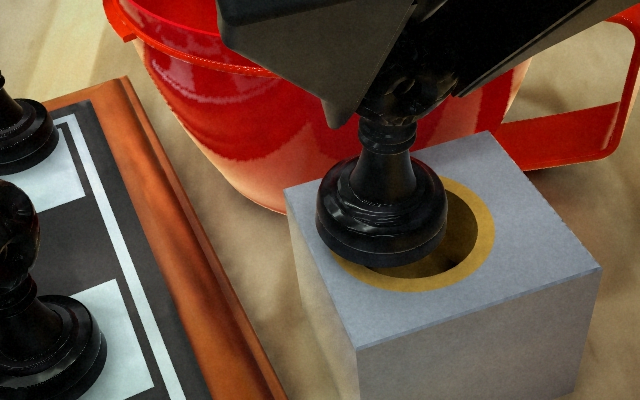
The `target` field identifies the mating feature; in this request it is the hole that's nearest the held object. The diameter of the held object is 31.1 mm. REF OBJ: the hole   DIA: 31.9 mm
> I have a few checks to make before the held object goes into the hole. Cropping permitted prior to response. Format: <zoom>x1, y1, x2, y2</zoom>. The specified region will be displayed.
<zoom>220, 0, 600, 380</zoom>
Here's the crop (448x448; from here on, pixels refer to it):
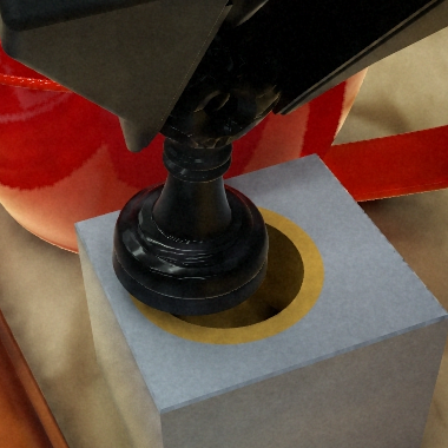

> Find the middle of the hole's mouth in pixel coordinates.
[223, 268]

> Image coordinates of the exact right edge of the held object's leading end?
[267, 259]

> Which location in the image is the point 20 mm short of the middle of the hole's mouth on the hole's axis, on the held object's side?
[222, 192]

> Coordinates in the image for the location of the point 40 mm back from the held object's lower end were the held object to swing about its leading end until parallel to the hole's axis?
[181, 92]

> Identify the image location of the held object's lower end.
[189, 258]

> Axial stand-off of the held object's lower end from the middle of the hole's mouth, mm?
2 mm

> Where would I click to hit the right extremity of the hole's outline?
[303, 265]

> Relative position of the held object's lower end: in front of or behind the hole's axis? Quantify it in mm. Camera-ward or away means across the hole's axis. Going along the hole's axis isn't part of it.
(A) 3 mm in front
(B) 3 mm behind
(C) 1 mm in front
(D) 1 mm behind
D

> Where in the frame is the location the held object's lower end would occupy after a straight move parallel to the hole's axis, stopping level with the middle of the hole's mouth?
[189, 265]

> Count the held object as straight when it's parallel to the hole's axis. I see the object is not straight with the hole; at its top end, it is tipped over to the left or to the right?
It is tipped to the right.

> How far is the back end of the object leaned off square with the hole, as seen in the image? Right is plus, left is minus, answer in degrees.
4°

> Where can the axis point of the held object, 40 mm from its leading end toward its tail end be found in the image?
[198, 95]

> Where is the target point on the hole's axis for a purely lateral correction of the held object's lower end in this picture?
[223, 260]

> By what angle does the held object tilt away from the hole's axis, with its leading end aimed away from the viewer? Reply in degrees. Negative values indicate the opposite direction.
1
